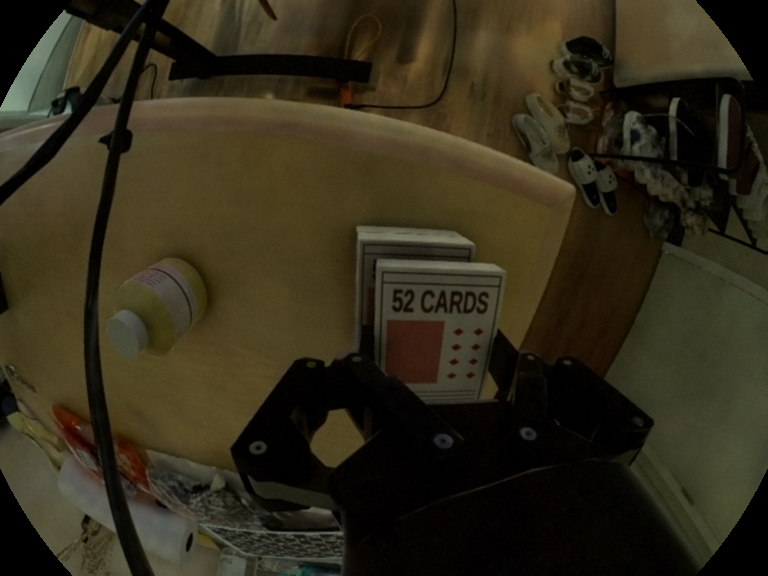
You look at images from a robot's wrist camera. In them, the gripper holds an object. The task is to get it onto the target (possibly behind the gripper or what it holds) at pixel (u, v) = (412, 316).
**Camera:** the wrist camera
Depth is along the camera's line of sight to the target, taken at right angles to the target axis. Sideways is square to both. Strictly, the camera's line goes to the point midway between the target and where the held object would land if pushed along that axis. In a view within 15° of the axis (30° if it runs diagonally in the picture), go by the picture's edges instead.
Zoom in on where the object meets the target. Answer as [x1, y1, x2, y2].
[280, 190, 530, 440]
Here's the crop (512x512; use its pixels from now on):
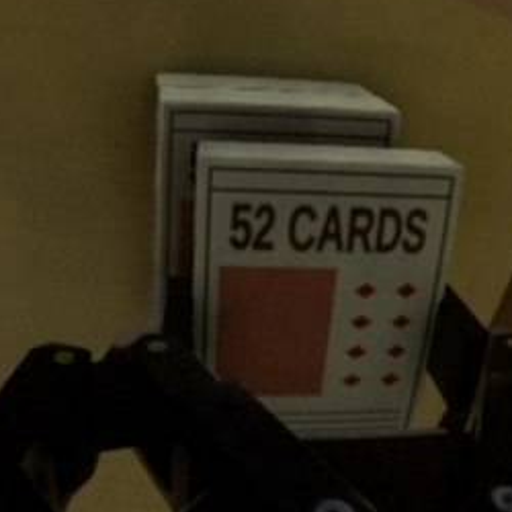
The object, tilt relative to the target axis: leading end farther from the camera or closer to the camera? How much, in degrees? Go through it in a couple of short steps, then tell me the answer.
Leading end at [309, 301]
10 mm back along its center line: [314, 317]
If it were straight, that would be at [317, 321]
The difference has a component of 3.6 px closer to the camera
At about 2.95 px/mm, that's 3.6 / 2.95 = 1.2 mm
Its back end leans asin(1.2 / 10) = 7° that way, so its leading end points farther from the camera
=> 7° farther
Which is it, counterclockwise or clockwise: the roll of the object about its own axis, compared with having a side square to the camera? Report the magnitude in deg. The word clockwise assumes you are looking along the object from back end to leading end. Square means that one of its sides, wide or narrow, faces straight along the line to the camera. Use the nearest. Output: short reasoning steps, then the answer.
Across its leading end, its midline runs from [193, 299] to [416, 301]
Square to the camera, that would run from [201, 338] to [415, 262]
So it's rolled about 23° clockwise
=> 23° clockwise
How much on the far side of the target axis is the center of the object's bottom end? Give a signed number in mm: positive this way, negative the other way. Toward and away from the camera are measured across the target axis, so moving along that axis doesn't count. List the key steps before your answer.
Leading end at [309, 301], target at [270, 259]
Gap along the axis ≈ 8.7 mm
Pushed straight on, it lands at [302, 286]
Its miss has a component of 37.0 px farther from the camera
Scale that way ≈ 2.92 px/mm
Offset = 37.0 / 2.92 = 12.7 mm
=> 12.7
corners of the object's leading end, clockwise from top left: [198, 140], [439, 151], [391, 423], [191, 425]
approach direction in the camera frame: [-0.08, -0.38, 0.92]
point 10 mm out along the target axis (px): [276, 276]
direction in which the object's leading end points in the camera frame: [-0.01, -0.29, 0.96]
